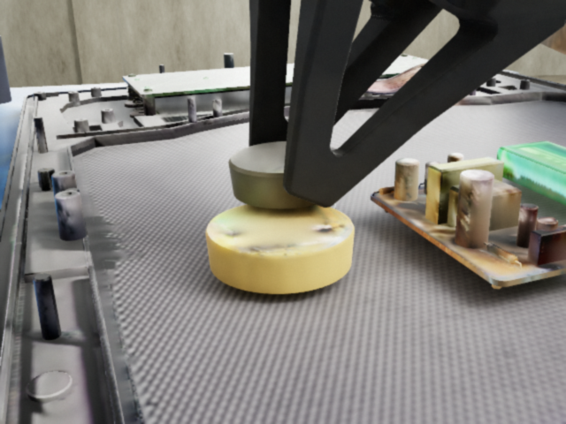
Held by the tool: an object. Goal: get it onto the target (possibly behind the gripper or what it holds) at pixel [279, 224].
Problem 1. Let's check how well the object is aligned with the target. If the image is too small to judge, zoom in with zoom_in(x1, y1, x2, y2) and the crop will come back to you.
zoom_in(140, 50, 410, 320)
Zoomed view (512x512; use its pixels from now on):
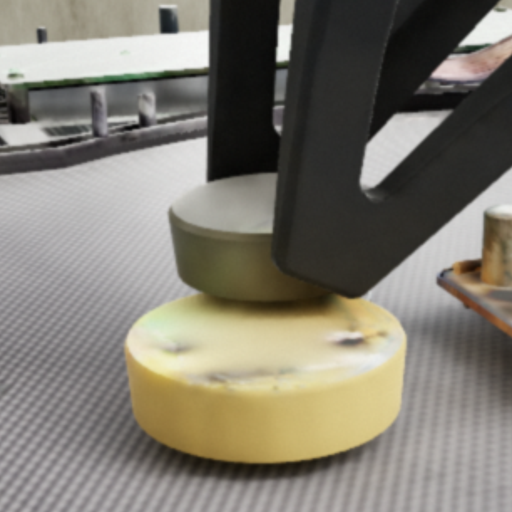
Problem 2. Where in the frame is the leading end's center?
(277,264)
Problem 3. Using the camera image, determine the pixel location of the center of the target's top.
(265,331)
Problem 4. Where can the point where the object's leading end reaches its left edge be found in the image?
(176,268)
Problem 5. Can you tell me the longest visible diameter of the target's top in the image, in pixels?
281 px
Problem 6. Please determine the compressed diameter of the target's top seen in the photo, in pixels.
108 px
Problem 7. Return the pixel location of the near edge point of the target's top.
(265,391)
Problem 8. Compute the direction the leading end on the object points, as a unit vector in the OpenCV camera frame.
[0.04, 0.93, 0.37]
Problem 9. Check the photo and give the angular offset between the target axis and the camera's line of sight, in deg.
68 degrees
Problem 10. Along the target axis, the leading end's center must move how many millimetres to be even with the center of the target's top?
3 mm
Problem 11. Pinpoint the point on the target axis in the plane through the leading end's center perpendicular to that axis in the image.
(264,313)
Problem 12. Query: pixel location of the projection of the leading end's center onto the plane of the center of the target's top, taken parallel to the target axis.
(277,280)
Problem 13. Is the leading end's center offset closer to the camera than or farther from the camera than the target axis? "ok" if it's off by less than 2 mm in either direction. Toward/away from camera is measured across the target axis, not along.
farther
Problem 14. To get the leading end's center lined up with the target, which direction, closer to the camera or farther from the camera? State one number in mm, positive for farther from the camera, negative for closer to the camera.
-21
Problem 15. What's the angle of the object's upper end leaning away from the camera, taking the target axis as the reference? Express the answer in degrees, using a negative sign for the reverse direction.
-1
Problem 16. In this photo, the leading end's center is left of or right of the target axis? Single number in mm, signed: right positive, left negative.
2
